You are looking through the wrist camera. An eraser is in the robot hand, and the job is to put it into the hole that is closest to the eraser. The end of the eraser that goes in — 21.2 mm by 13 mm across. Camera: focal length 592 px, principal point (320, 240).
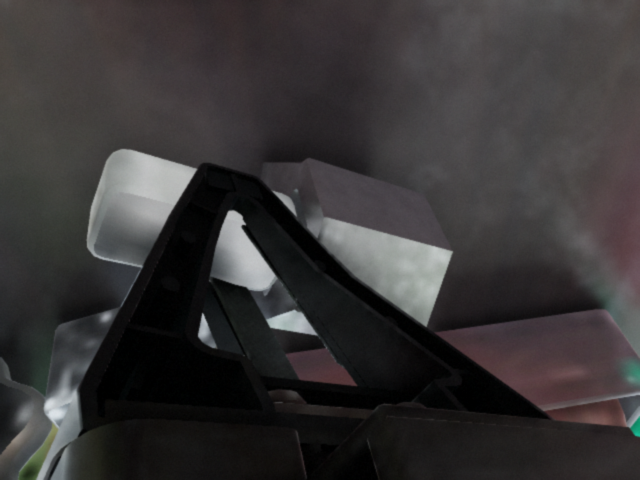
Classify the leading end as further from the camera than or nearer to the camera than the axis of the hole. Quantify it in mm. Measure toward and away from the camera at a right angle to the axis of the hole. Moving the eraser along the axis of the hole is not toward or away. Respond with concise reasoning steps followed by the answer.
Leading end at (283, 246), hole at (280, 242)
Gap along the axis ≈ 0.6 mm
Pushed straight in, it lands at (286, 247)
Its miss has a component of 6.8 px nearer to the camera
Scale that way ≈ 1.68 px/mm
Offset = 6.8 / 1.68 = 4.0 mm
Answer: 4.0 mm nearer
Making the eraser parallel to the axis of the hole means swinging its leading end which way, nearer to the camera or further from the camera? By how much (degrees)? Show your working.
Leading end at (283, 246)
30 mm back along its center line: (157, 216)
If it were straight, that would be at (157, 217)
The difference has a component of 0.1 px further from the camera
At about 0.97 px/mm, that's 0.1 / 0.97 = 0.1 mm
Its back end leans asin(0.1 / 30) = 0° that way
Answer: 0°
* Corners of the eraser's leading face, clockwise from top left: (297, 199), (306, 238), (270, 293), (264, 254)
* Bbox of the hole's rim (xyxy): [256, 185, 308, 299]
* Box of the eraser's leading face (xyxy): [264, 199, 306, 293]
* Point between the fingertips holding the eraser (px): (216, 218)
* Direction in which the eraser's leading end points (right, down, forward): [0.87, 0.22, 0.45]
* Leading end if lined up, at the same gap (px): (278, 242)
